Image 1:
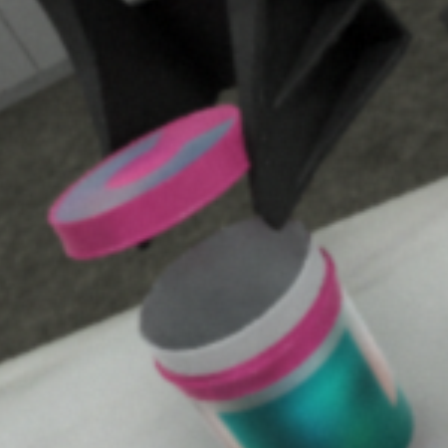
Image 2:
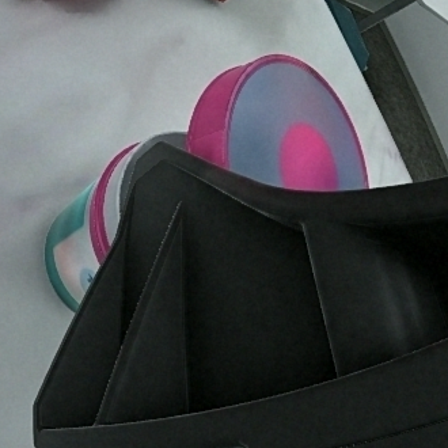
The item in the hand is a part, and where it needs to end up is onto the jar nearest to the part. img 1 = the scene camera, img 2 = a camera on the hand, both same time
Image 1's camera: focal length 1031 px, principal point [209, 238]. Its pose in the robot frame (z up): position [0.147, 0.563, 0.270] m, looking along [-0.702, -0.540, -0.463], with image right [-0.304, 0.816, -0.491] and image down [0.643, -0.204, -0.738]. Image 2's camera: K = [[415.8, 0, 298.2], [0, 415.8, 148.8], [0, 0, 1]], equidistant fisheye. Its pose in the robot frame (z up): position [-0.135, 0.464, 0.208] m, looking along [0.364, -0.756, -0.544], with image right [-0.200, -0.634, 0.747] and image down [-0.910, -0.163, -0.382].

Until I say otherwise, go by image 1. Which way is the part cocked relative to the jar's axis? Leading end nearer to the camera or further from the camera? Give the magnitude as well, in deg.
Nearer, 9°
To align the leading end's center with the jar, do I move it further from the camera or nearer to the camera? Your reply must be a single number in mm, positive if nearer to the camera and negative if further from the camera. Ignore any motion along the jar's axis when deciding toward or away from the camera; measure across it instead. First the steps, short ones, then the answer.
Image 1: leading end at [162, 195], jar at [222, 280]
Image 2: leading end at [278, 179], jar at [200, 215]
Let g be the gap along the axis, d the offset away from image 1's camera, and s the offset to the right in image 1
s ≈ -0.6 mm
In image 1 it looks 34.4 mm out along the axis: 0.87 g + 0.5 d = 34.4
In image 2 it looks 0.2 mm across the axis (down is positive): 0.96 d + 0.27 s = 0.2
Solving: g = 39.3 mm, d = 0.4 mm
Final answer: 0.4
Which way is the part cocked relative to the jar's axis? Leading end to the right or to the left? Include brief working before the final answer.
Leading end at [162, 195]
10 mm back along its center line: [147, 169]
If it were straight, that would be at [146, 172]
The difference has a component of 1.9 px to the right
At about 3.07 px/mm, that's 1.9 / 3.07 = 0.6 mm
Its tail end leans asin(0.6 / 10) = 3° that way, so its leading end points to the left
Final answer: Left
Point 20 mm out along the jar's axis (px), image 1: [193, 238]
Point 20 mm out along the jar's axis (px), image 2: [235, 198]
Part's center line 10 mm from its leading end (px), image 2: [305, 172]
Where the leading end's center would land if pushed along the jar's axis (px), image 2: [202, 215]
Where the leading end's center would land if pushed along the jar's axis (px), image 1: [220, 281]
